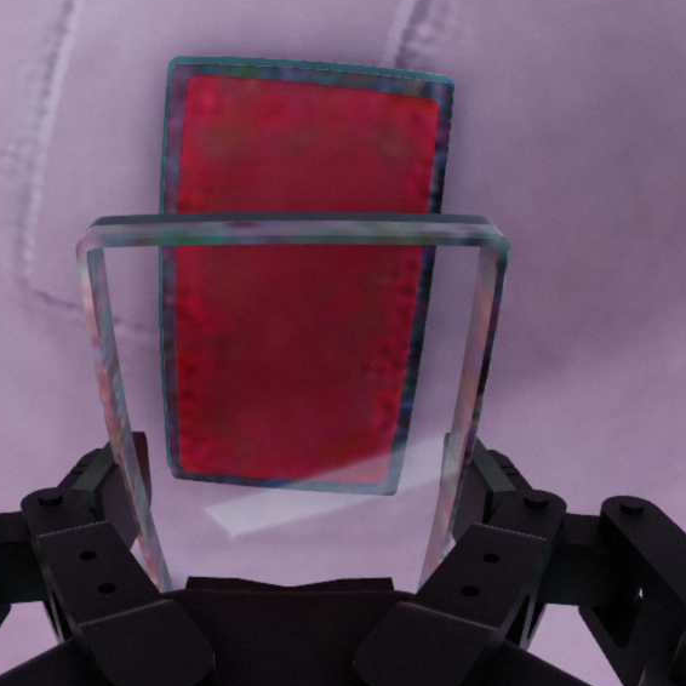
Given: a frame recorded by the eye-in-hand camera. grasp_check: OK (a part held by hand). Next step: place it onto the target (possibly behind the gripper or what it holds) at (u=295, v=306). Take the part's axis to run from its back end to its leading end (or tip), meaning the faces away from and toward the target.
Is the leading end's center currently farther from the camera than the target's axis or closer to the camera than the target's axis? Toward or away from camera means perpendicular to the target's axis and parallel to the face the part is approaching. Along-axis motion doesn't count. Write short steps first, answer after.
Leading end at [291, 475], target at [295, 306]
Gap along the axis ≈ 33.3 mm
Pushed straight on, it lands at [292, 408]
Its miss has a component of 102.7 px farther from the camera
Scale that way ≈ 3.33 px/mm
Offset = 102.7 / 3.33 = 30.8 mm
Answer: farther
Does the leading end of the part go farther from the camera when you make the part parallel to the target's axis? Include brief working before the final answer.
Leading end at [291, 475]
10 mm back along its center line: [291, 506]
If it were straight, that would be at [291, 501]
The difference has a component of 5.5 px farther from the camera
At about 3.49 px/mm, that's 5.5 / 3.49 = 1.6 mm
Its back end leans asin(1.6 / 10) = 9° that way, so its leading end points closer to the camera
Answer: yes
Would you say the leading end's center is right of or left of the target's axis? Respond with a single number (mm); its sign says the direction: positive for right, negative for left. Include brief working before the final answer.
Leading end at [291, 475], target at [295, 306]
Gap along the axis ≈ 33.3 mm
Pushed straight on, it lands at [292, 408]
Its miss has a component of 1.9 px left
Scale that way ≈ 3.65 px/mm
Offset = 1.9 / 3.65 = 0.5 mm
Answer: -0.5
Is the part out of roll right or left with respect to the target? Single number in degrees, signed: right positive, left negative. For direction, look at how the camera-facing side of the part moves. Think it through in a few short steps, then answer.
Across its leading end, its midline runs from [131, 472] to [452, 472]
Matched to the target, that would run from [130, 465] to [450, 479]
So it's rolled about 4° left
Answer: -4
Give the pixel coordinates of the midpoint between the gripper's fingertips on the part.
[295, 465]
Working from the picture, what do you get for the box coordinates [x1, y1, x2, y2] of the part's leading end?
[81, 216, 497, 615]
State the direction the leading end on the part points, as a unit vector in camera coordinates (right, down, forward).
[-0.03, -0.51, 0.86]
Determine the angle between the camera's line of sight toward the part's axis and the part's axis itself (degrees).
44°
